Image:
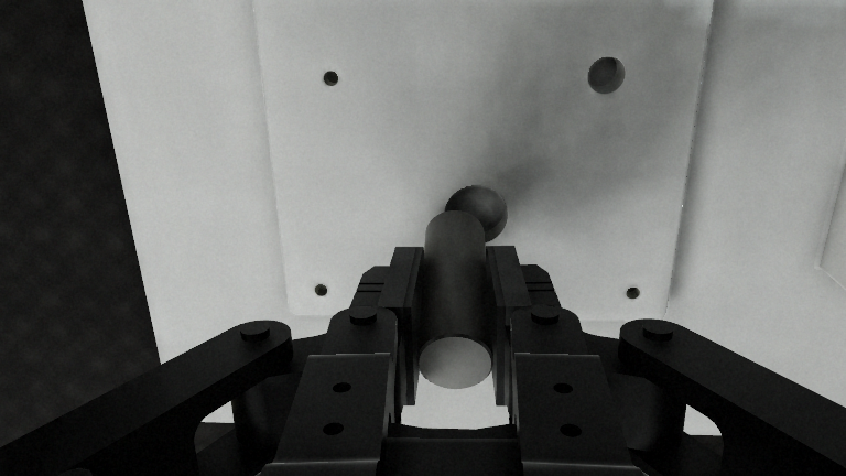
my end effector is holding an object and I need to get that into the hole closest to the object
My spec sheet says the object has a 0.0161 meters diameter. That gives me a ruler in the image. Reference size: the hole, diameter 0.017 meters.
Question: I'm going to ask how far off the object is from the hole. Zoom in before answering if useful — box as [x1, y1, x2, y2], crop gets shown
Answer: [290, 160, 530, 400]
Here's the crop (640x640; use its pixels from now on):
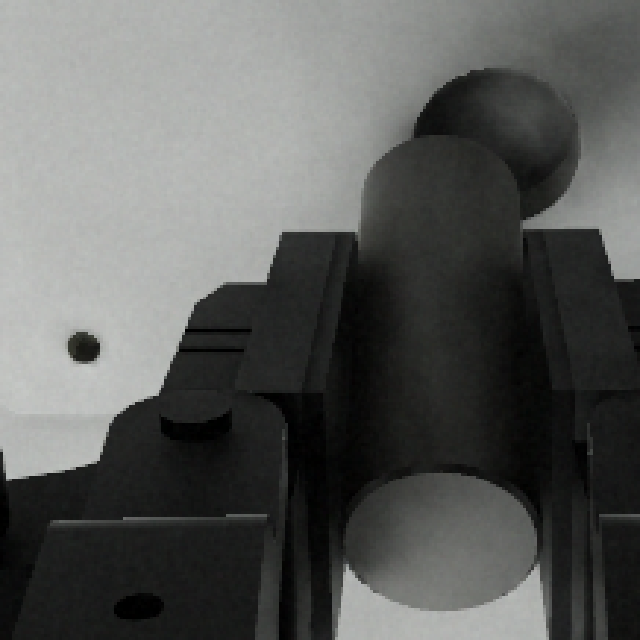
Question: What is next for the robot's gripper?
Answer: Tilt the object's back end 10.0° towards the camera, pivoting on its leading end. Shift the object 5.7 mm right and 4.1 mm towards the camera. Then guide it straight in.
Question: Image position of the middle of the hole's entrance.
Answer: (496, 148)
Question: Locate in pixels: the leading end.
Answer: (440, 199)
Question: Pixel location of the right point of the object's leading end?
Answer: (519, 198)
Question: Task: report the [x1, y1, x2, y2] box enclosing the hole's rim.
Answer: [412, 70, 579, 224]
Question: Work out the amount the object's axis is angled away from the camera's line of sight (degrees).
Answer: 33.3°
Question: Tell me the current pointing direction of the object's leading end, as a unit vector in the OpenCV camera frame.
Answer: [0.04, -0.55, 0.83]
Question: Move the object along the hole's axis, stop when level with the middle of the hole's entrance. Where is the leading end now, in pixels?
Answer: (440, 184)
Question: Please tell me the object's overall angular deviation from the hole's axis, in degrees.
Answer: 10.0°
